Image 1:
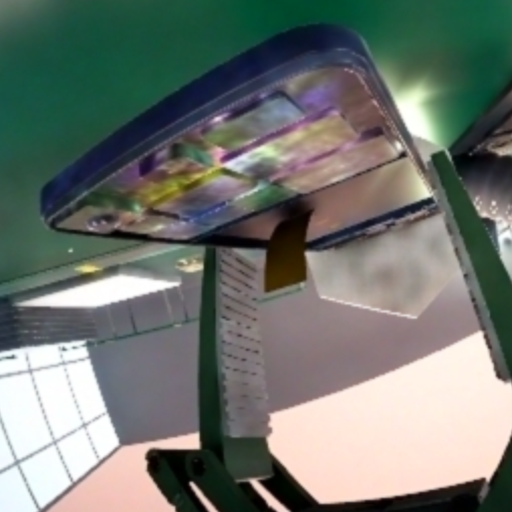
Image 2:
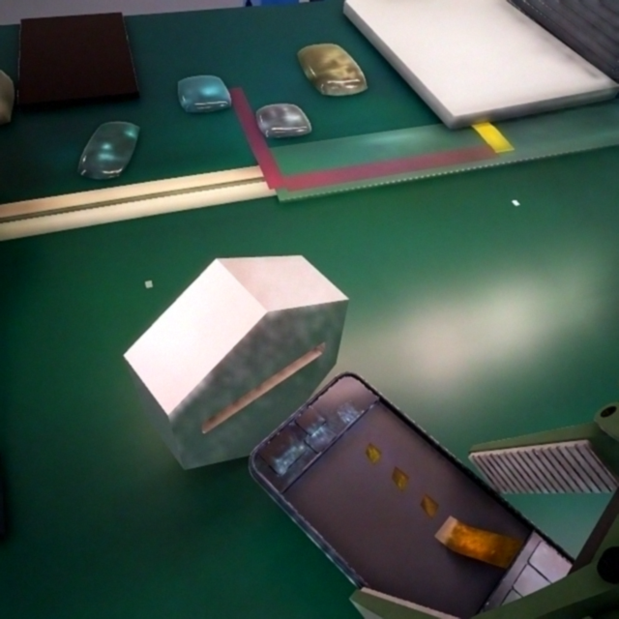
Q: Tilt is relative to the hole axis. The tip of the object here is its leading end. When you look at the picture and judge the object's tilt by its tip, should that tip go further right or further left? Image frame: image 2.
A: The tip should go further right.
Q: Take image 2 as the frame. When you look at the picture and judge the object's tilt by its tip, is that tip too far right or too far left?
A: The tip is too far left.
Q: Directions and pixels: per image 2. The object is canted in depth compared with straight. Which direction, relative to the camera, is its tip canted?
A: Toward the camera
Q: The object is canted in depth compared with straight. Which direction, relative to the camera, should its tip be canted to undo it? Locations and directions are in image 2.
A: Away from the camera
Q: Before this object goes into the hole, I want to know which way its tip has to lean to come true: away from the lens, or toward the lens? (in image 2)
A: Away from the lens
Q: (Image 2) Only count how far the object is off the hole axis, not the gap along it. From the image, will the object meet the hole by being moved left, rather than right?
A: Yes
